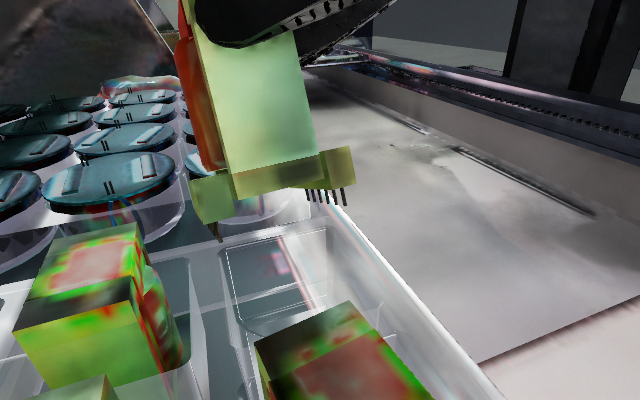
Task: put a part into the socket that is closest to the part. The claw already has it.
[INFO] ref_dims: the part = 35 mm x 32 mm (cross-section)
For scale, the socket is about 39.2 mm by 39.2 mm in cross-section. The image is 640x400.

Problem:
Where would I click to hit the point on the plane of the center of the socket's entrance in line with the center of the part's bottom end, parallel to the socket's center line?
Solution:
(280, 278)
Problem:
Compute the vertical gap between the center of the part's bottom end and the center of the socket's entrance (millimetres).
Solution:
20.5 mm
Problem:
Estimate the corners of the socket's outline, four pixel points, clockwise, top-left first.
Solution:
(216, 249), (332, 224), (388, 303), (230, 351)
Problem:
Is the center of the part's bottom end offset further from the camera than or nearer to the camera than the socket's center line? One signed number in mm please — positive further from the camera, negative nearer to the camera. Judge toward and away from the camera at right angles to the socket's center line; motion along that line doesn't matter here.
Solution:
-1.1
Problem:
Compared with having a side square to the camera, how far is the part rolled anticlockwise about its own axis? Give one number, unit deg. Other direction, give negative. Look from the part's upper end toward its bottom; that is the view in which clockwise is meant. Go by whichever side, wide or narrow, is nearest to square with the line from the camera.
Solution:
+13
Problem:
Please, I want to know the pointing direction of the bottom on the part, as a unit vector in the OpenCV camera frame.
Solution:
[0.21, 0.97, 0.14]
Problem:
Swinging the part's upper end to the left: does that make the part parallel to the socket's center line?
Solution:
no
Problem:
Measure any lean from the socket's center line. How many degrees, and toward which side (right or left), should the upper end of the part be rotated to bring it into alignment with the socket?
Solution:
7° to the right
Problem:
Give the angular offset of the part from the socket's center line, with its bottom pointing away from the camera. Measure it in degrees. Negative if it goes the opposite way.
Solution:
-23
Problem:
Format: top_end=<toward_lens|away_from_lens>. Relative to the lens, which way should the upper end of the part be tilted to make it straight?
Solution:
top_end=toward_lens
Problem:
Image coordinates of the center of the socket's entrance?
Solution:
(292, 273)
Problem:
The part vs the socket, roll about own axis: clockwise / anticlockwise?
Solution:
anticlockwise
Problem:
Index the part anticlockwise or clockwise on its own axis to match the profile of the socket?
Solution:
clockwise
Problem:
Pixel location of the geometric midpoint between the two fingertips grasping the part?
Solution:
(198, 60)
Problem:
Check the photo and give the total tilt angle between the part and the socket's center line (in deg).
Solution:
24°
